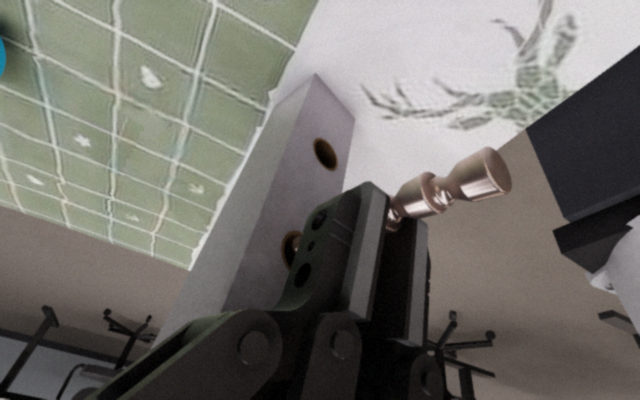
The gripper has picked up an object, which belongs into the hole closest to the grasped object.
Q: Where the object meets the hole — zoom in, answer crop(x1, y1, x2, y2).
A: crop(240, 220, 350, 330)
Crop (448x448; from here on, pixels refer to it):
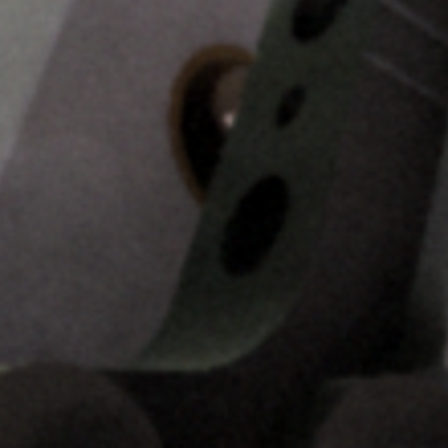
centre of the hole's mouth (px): (243, 139)
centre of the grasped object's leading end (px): (245, 110)
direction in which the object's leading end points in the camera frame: [-0.60, 0.33, 0.73]
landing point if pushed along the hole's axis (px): (232, 115)
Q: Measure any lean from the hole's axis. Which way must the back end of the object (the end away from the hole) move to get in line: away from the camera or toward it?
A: Away from the camera
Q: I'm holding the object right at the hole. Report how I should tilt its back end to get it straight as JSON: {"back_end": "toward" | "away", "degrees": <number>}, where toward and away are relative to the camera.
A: {"back_end": "away", "degrees": 12}
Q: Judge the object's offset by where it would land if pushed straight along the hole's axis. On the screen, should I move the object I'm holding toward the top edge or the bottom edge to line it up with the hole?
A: bottom
